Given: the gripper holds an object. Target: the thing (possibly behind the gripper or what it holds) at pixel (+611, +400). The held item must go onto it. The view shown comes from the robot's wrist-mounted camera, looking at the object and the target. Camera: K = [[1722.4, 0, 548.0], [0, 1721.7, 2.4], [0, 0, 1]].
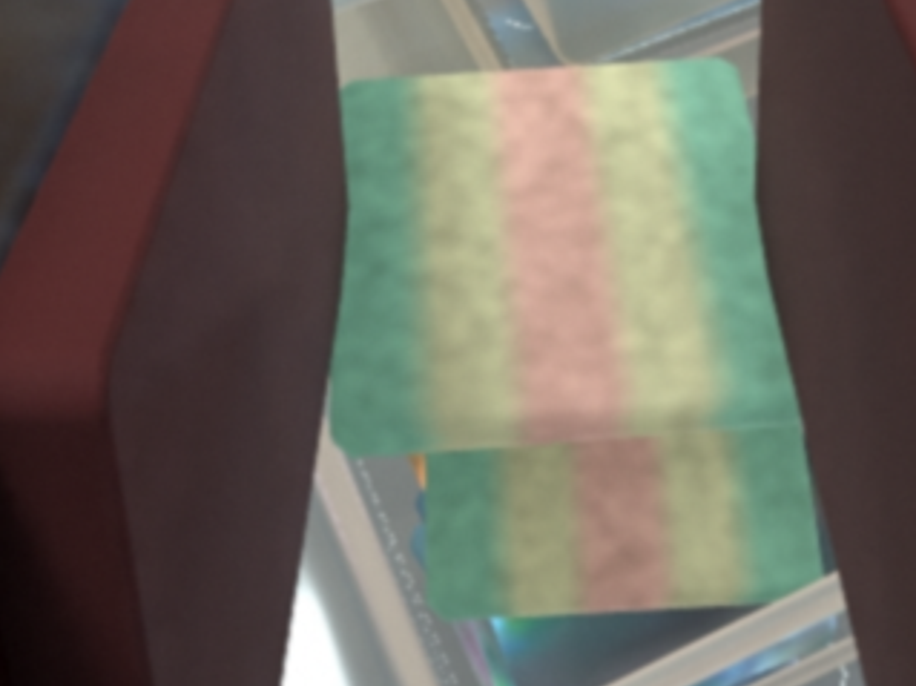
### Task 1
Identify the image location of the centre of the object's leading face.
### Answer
[554, 258]
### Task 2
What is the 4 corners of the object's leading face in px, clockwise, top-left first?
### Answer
[338, 115], [732, 89], [813, 431], [333, 467]
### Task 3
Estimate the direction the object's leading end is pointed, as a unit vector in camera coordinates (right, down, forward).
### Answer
[0.01, 0.76, 0.65]
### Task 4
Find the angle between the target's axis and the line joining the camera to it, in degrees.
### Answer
23.3
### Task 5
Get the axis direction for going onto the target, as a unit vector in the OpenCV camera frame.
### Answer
[0.01, 0.59, 0.81]
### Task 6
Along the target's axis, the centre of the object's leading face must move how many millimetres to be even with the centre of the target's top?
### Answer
16.1 mm
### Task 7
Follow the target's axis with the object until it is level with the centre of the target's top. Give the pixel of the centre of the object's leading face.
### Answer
[556, 396]
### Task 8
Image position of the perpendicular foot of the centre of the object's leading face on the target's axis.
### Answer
[618, 263]
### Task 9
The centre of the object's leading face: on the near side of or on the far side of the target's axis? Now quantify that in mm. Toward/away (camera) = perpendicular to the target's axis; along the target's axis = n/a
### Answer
0.2 mm to the far side
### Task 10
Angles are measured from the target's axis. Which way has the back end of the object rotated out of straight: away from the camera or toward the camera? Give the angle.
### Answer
Away from the camera, 13.0°
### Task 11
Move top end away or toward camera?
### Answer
toward
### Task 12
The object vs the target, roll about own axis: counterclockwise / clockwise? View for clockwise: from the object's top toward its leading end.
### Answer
counterclockwise
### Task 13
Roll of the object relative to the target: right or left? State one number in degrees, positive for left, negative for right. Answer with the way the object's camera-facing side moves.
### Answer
-1.8
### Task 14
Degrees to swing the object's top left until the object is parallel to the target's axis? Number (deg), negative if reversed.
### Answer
-0.4
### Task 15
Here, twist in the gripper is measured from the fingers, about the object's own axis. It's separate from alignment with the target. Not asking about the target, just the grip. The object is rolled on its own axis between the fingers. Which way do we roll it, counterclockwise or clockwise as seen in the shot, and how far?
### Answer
Clockwise, 3.2°
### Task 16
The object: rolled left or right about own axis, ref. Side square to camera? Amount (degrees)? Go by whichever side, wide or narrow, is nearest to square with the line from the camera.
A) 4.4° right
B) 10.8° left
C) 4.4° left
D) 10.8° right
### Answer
A
